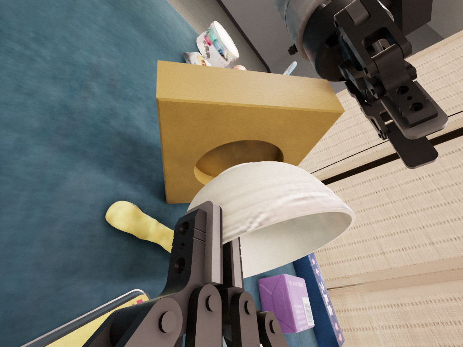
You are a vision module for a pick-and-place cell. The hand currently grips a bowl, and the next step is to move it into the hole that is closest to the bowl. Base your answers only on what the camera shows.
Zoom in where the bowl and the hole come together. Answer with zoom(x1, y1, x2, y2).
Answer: zoom(70, 10, 350, 290)
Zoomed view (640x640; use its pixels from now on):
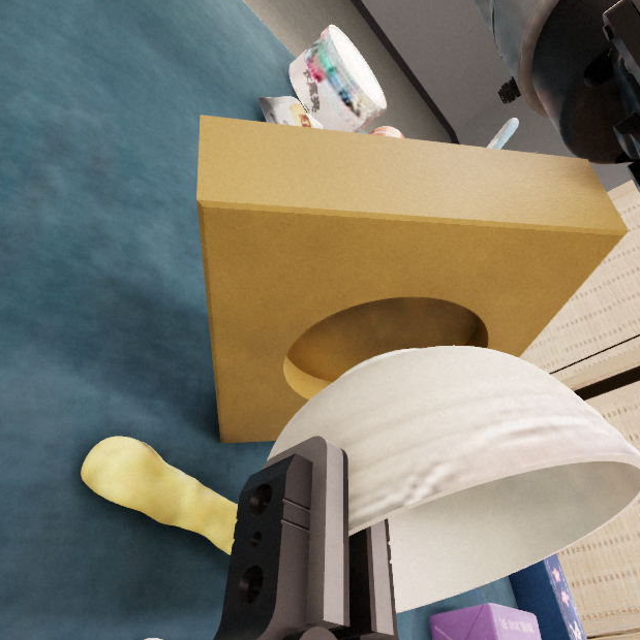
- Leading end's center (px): (389, 395)
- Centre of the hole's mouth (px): (387, 362)
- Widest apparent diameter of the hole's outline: 208 px
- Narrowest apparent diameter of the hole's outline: 106 px
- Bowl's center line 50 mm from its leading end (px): (439, 528)
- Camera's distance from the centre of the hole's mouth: 20.2 cm
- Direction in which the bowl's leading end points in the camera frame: [-0.28, -0.78, 0.57]
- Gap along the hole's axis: 23.8 mm
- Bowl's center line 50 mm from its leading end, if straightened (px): (417, 537)
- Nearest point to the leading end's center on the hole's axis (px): (397, 414)
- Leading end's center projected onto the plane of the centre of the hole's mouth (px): (379, 340)

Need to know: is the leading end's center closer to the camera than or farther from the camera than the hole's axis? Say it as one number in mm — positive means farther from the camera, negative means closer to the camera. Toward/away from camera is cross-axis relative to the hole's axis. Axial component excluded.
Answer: -17.5

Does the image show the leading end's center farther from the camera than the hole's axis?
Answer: No

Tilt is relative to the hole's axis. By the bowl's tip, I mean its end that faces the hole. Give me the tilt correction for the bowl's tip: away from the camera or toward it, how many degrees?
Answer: Toward the camera, 5°

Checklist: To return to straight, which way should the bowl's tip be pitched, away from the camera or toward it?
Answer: The tip should be pitched 5° toward the camera.

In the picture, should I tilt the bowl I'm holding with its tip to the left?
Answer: No

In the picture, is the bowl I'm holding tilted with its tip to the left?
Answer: Yes
